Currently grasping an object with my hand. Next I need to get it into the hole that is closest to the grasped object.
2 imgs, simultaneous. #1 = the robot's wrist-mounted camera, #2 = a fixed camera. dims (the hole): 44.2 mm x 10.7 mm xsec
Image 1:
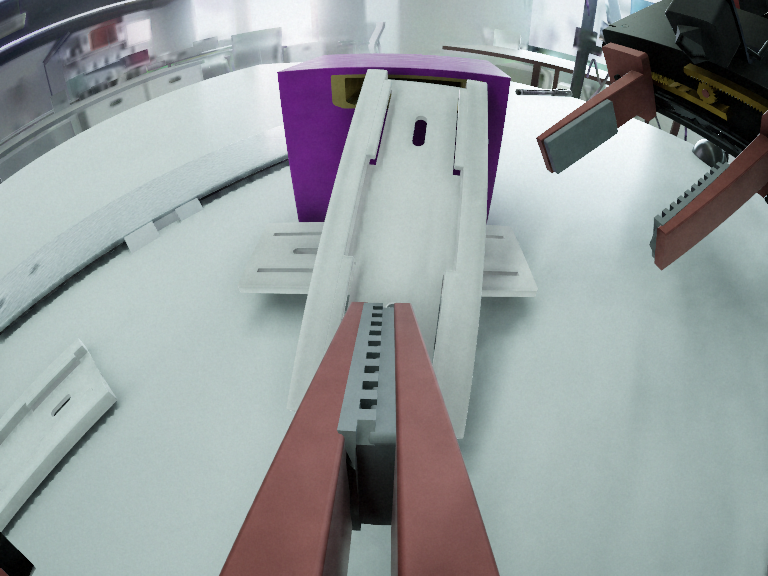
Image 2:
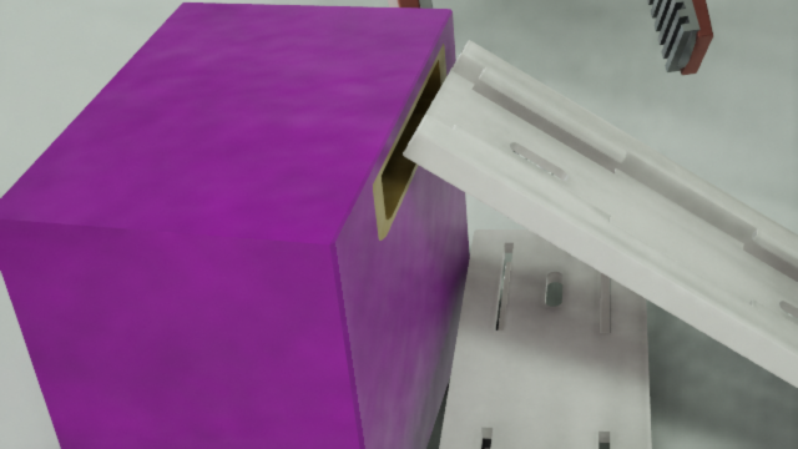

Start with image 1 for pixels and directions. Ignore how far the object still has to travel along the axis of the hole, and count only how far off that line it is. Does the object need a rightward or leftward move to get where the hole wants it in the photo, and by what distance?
Leftward, 7.2 mm
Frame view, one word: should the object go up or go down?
down
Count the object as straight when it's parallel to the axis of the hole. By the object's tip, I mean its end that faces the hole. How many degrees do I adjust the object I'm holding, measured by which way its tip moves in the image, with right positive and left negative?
-2°
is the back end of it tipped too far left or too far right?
left
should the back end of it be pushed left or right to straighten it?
right
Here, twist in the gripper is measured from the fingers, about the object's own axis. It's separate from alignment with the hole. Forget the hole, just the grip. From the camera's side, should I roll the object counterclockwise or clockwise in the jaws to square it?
clockwise
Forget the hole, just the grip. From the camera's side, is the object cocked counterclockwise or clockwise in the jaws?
counterclockwise
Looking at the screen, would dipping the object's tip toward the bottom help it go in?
Yes
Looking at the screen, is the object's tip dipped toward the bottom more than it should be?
No
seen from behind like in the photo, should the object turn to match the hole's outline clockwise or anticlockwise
anticlockwise
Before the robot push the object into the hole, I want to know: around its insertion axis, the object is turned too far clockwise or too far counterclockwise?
Too far clockwise
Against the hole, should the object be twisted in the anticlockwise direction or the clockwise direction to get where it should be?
anticlockwise
